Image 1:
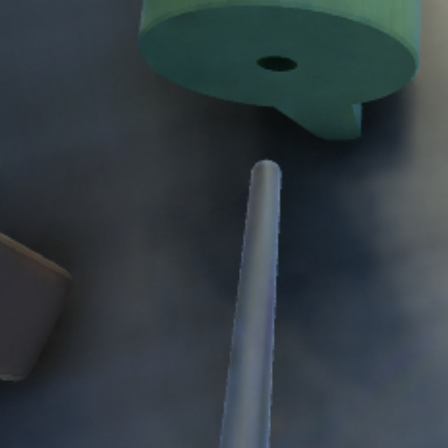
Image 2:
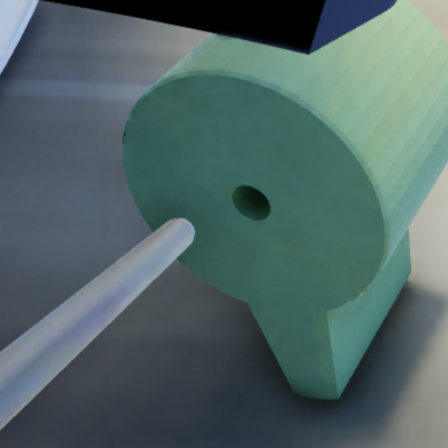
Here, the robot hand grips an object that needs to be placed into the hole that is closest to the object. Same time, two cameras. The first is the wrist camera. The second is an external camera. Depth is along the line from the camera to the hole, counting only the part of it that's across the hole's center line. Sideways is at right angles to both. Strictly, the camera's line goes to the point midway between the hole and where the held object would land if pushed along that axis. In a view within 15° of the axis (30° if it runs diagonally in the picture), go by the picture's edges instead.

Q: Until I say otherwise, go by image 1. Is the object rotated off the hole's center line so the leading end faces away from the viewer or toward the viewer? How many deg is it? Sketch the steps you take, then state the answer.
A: If it were straight, the object would be seen about 75° from end-on
It's seen about 65° from end-on
Its back end leans 75 - 65 = 10° toward the viewer, so its leading end points away from the viewer
Answer: 10° away

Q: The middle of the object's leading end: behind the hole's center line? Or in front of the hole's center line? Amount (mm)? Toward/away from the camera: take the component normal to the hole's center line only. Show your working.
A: Image 1: leading end at [267, 162], hole at [277, 63]
Image 2: leading end at [185, 227], hole at [251, 203]
Let g be the gap along the axis, d the offset away from image 1's camera, and s the offset to the right in image 1
s ≈ -0.3 mm
In image 1 it looks 13.5 mm out along the axis: 0.93 g + 0.36 d = 13.5
In image 2 it looks -4.4 mm across the axis (right is positive): 0.45 d + 0.89 s = -4.4
Solving: g = 18.1 mm, d = -9.2 mm
Answer: 9.2 mm in front

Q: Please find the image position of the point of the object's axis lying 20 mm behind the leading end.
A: [255, 305]

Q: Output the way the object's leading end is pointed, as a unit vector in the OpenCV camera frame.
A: [0.07, -0.86, 0.50]

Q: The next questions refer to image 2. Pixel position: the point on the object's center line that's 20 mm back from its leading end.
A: [94, 306]

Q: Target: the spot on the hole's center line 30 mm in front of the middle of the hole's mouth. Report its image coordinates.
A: [138, 339]

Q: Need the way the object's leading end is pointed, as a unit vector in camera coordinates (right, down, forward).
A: [0.27, -0.45, 0.85]

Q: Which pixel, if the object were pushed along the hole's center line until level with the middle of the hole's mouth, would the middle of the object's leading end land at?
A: [251, 152]

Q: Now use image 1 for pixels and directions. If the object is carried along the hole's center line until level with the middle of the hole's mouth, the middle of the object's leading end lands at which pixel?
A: [277, 40]

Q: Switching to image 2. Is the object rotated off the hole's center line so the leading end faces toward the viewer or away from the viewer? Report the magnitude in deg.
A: 9° away

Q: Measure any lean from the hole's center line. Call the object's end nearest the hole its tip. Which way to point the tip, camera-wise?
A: Toward the camera.

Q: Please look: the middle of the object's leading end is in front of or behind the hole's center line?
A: In front

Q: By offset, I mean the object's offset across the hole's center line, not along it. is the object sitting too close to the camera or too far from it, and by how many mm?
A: too close to the camera, 8.0 mm
